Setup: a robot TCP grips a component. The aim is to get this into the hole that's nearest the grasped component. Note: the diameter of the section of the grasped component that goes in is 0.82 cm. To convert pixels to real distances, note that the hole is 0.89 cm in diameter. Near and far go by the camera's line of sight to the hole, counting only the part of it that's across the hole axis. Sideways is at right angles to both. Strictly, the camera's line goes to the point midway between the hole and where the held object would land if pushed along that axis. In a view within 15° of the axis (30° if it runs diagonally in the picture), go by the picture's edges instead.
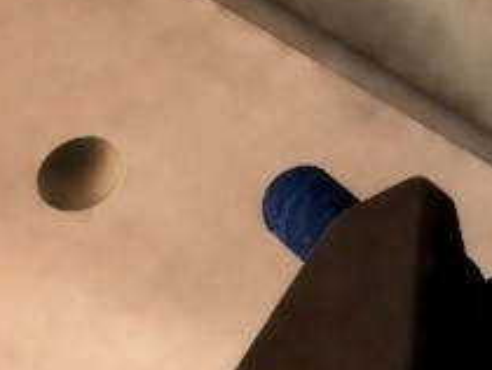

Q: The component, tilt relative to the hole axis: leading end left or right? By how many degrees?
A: 7 deg left

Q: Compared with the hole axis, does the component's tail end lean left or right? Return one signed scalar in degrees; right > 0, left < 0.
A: +7

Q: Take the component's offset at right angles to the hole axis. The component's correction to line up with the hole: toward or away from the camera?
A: Toward

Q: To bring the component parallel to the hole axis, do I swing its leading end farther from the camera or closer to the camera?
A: closer
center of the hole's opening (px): [81, 175]
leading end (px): [297, 200]
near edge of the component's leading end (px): [279, 170]
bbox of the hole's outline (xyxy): [38, 138, 123, 211]
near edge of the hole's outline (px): [62, 145]
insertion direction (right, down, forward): [-0.38, -0.50, 0.78]
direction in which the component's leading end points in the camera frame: [-0.41, -0.28, 0.87]
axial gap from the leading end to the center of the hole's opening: 11 mm
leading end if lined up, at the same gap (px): [114, 240]
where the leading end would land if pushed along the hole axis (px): [257, 139]
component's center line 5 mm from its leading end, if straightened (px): [316, 230]
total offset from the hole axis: 19 mm
